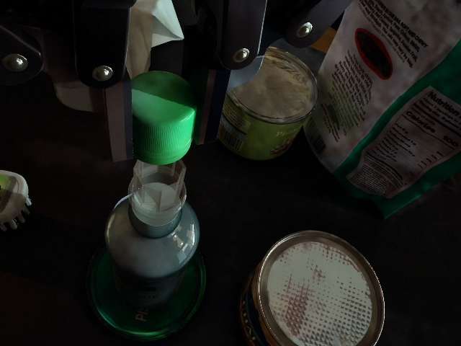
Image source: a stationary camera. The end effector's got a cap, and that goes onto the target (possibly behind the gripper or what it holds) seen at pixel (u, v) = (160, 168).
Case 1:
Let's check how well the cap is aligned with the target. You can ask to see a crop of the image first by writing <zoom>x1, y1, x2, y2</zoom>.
<zoom>80, 50, 260, 230</zoom>
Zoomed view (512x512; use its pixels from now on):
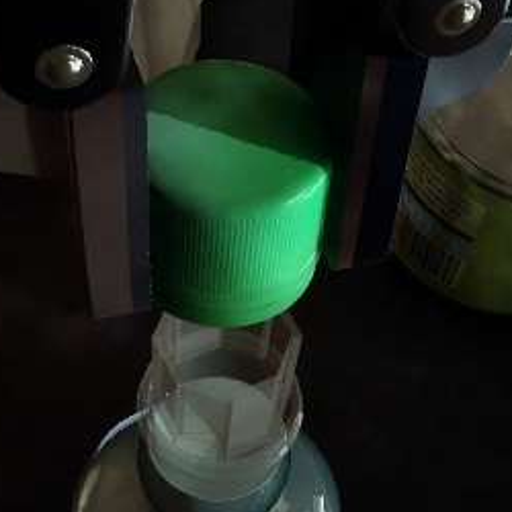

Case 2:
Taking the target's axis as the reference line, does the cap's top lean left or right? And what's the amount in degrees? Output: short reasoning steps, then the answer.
Bottom at [222, 250]
20 mm back along its center line: [227, 146]
If it were straight, that would be at [230, 154]
The difference has a component of 4.2 px left
At about 8.69 px/mm, that's 4.2 / 8.69 = 0.5 mm
Its top leans asin(0.5 / 20) = 1° that way, so its bottom points right
Answer: 1° left

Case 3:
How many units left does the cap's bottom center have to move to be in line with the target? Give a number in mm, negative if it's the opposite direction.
-2.0

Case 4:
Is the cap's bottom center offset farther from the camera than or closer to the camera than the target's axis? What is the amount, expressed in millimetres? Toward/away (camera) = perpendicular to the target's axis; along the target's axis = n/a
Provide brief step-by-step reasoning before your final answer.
Bottom at [222, 250], target at [228, 337]
Gap along the axis ≈ 12.5 mm
Pushed straight on, it lands at [217, 300]
Its miss has a component of 35.3 px farther from the camera
Scale that way ≈ 6.12 px/mm
Offset = 35.3 / 6.12 = 5.8 mm
Answer: 5.8 mm farther

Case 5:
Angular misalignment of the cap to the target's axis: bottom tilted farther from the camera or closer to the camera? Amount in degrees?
4° closer

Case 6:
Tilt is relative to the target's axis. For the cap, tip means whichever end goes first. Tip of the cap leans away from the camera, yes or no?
No
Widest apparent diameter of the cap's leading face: 191 px
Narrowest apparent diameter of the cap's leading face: 149 px
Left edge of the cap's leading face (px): [125, 241]
